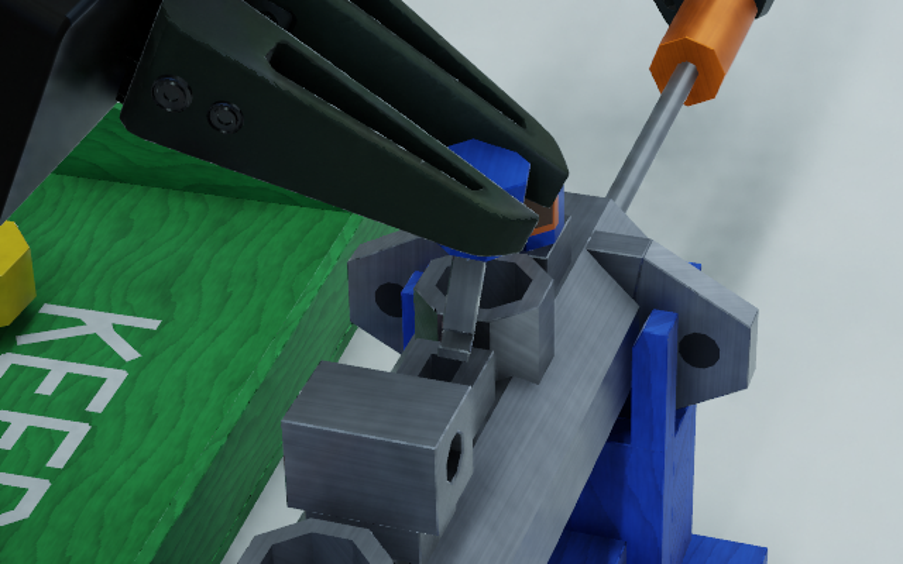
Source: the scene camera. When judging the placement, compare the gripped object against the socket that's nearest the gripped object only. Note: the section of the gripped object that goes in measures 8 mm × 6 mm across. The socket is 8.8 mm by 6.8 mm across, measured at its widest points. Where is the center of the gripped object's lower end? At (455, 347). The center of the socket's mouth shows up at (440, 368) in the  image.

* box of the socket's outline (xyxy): [416, 353, 464, 384]
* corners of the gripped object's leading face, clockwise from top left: (442, 332), (473, 338), (467, 363), (436, 357)
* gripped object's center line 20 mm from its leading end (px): (469, 263)
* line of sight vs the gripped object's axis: 53°
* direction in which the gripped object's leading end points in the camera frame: [-0.13, 0.80, 0.59]
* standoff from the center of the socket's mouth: 6 mm
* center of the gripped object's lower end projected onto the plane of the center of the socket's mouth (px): (455, 372)
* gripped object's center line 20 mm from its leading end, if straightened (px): (452, 258)
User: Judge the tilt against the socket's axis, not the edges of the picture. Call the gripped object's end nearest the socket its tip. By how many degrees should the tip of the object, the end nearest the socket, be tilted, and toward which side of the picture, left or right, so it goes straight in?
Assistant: 8° to the right
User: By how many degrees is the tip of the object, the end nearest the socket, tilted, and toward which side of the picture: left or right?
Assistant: 8° to the left
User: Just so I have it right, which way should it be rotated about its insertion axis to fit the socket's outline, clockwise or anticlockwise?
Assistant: Clockwise
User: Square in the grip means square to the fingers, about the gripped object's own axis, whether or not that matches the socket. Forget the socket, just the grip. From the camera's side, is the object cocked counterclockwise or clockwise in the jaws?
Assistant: counterclockwise
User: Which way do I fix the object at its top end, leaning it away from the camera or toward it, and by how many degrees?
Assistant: Away from the camera, 4°
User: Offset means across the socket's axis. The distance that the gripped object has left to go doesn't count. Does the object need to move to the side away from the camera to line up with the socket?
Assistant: Yes
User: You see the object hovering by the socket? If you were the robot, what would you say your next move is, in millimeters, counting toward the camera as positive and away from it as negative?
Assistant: -2 mm
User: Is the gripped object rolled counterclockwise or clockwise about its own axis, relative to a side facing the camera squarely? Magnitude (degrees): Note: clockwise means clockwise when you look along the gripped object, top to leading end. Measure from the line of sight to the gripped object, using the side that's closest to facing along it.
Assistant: 3° clockwise
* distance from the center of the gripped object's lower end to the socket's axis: 3 mm
